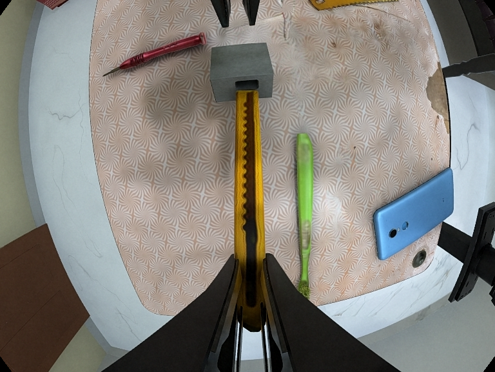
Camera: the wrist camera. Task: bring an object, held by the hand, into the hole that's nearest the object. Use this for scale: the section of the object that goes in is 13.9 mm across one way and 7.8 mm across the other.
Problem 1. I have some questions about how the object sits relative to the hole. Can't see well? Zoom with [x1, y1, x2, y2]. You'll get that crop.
[200, 60, 310, 170]
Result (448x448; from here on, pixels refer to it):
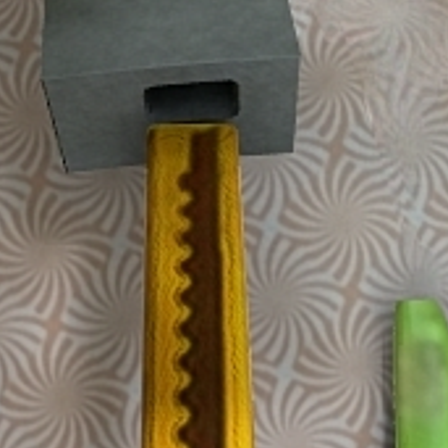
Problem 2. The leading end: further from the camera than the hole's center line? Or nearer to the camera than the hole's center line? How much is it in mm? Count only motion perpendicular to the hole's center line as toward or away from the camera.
Further, 5 mm
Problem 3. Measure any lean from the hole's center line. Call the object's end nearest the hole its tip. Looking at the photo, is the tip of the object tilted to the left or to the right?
To the right.
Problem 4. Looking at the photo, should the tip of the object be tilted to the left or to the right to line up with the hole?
To the left.
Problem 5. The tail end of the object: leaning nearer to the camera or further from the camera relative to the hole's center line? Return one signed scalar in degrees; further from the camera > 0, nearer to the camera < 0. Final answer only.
-3
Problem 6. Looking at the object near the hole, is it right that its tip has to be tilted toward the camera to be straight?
Yes
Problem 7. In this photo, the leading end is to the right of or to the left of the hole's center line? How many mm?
Left, 1 mm
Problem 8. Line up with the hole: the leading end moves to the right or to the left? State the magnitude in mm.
Right, 1 mm
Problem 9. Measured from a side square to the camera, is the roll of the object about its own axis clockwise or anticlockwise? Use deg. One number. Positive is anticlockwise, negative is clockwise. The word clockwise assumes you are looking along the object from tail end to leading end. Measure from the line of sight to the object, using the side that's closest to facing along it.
0
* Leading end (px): (192, 137)
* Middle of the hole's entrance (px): (192, 102)
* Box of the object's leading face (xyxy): [146, 119, 237, 155]
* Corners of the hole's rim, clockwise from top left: (141, 87), (239, 79), (239, 117), (146, 125)
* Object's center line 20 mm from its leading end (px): (193, 235)
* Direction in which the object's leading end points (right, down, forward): [-0.01, -0.94, 0.34]
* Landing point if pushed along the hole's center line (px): (190, 125)
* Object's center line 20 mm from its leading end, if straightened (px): (202, 239)
